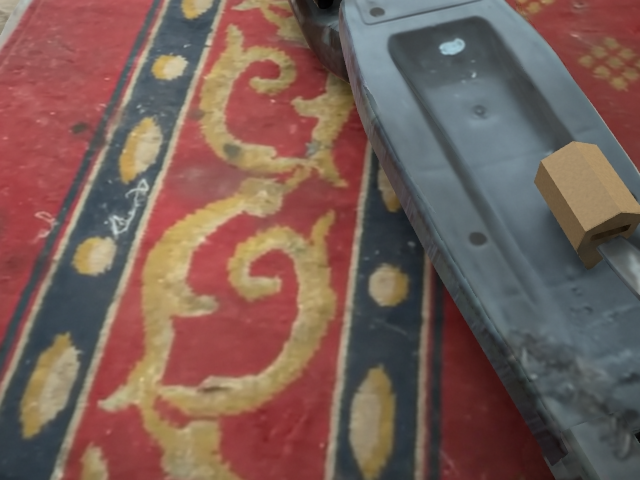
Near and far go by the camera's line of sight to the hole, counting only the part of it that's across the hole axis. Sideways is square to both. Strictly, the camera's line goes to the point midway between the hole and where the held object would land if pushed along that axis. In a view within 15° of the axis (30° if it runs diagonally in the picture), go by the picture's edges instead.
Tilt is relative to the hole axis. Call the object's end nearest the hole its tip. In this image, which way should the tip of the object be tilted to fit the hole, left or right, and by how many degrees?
Right, 10.4 degrees
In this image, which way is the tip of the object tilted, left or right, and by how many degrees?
Left, 10.4 degrees
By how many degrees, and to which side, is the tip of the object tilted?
10.4° to the left
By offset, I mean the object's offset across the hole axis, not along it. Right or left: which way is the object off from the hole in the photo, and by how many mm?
Left, 3 mm
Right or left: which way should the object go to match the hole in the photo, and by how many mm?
Right, 3 mm
